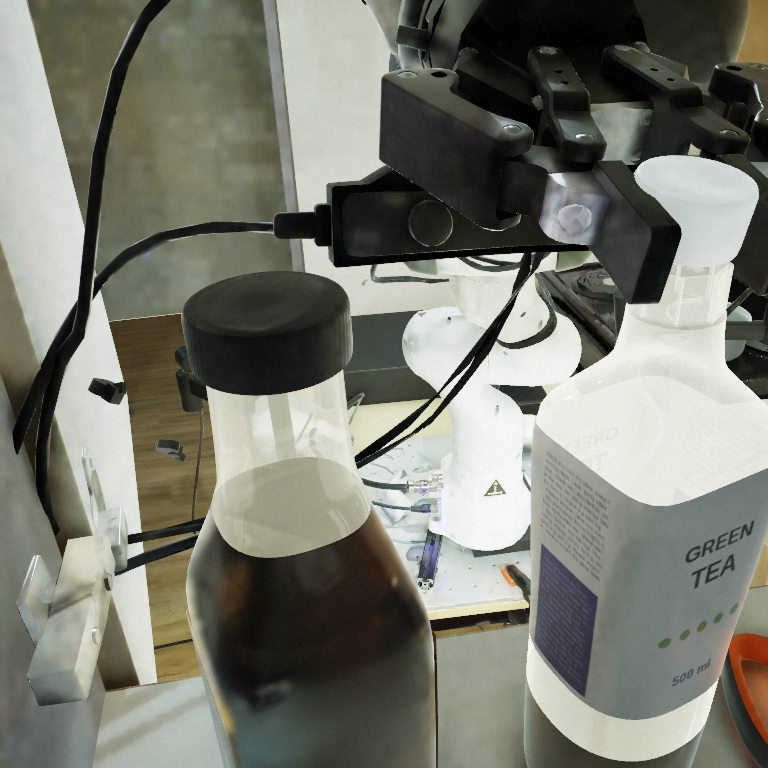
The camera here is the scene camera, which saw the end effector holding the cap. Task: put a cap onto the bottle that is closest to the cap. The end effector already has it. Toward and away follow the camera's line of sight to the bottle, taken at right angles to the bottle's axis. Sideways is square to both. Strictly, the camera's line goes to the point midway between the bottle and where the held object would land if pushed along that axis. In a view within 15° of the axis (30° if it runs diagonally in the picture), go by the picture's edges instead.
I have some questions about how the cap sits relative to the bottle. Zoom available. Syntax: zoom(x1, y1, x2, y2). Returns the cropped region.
zoom(540, 130, 750, 340)
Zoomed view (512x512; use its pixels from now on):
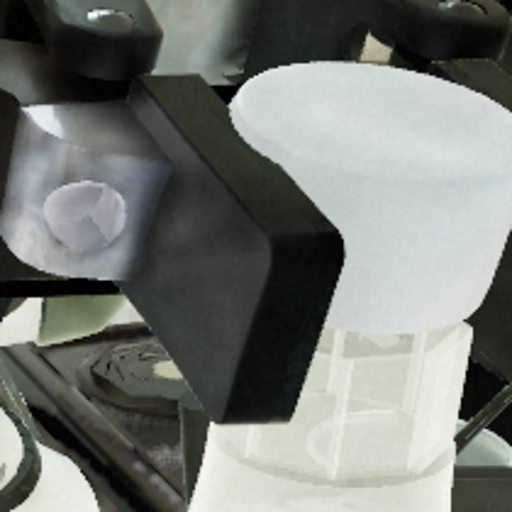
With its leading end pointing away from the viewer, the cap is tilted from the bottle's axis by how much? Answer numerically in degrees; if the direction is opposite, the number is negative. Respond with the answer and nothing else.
7.3
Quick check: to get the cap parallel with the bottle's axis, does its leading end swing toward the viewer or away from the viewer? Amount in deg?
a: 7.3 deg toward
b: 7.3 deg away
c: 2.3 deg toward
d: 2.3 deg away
a
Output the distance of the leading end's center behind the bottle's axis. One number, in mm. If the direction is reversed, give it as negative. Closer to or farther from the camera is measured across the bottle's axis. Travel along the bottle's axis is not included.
2.2
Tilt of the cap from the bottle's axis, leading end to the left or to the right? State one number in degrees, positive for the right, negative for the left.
-7.7
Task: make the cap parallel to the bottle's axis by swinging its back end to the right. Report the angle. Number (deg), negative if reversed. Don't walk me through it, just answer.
-7.7
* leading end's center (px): [338, 263]
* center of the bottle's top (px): [347, 320]
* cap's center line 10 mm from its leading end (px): [364, 177]
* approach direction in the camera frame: [0.05, 0.87, 0.49]
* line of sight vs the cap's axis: 64.3 deg
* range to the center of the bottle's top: 22.3 cm
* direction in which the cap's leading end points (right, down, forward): [-0.03, 0.78, 0.63]
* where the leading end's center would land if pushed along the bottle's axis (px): [331, 312]
